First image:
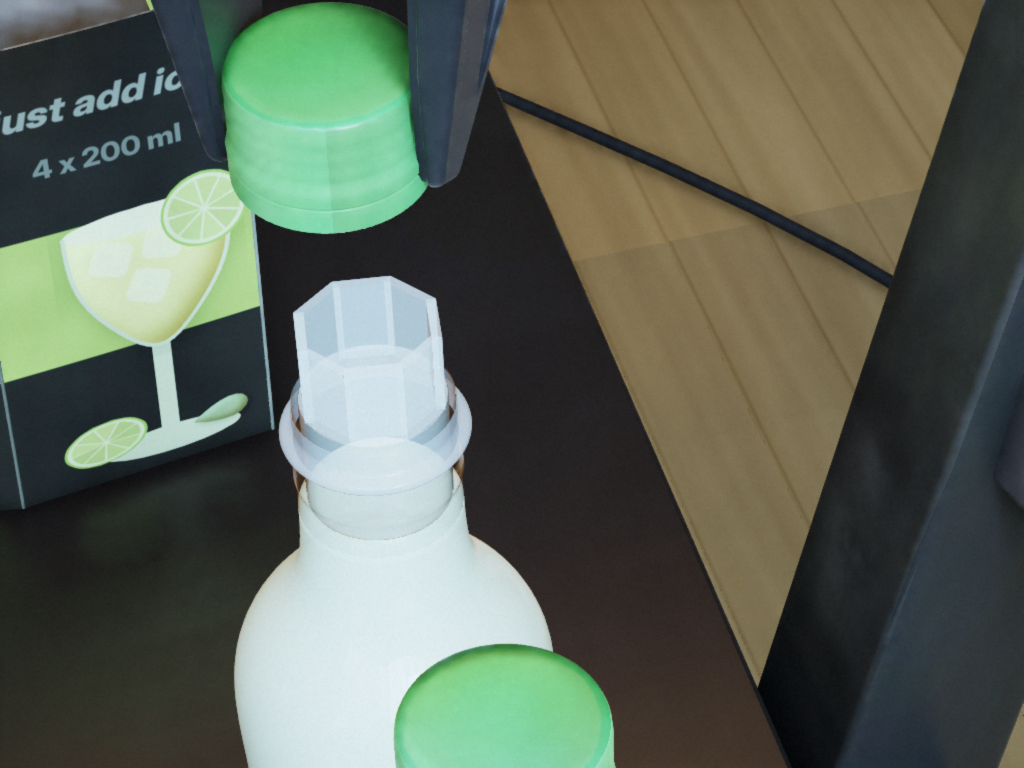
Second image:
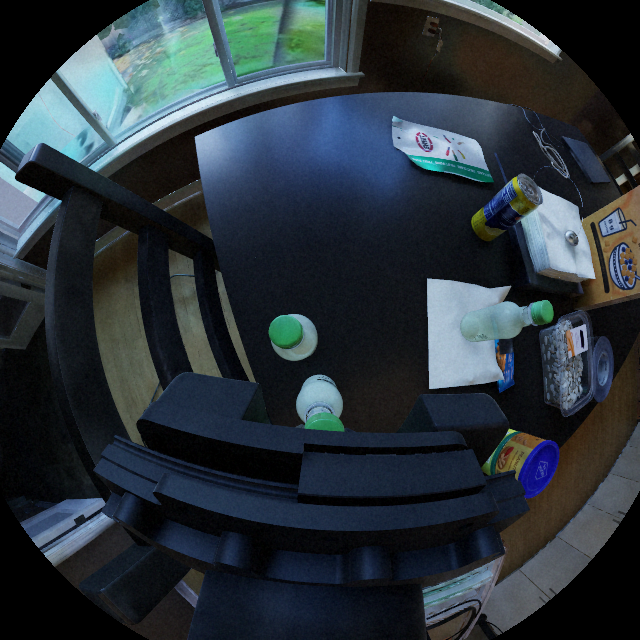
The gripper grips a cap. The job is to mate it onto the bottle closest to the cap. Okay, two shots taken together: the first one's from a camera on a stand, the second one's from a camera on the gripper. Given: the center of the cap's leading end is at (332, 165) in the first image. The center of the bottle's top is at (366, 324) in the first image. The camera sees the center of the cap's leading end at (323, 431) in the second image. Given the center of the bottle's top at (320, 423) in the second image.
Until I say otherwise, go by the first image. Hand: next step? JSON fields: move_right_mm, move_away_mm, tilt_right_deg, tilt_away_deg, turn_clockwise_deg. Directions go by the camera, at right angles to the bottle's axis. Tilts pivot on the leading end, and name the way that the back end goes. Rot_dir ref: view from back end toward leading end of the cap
{"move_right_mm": 2.7, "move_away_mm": 2.9, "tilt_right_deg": 0, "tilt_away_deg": 3, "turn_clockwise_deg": 0}
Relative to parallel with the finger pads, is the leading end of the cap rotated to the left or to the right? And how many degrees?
right, 0.4°
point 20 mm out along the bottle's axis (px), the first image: (357, 207)
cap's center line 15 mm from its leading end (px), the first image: (324, 71)
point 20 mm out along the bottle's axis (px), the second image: (320, 431)
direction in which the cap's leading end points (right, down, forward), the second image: [0.01, 0.18, 0.98]
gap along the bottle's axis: 29 mm
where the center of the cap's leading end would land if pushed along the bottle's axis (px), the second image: (322, 419)
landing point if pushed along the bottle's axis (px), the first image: (347, 340)
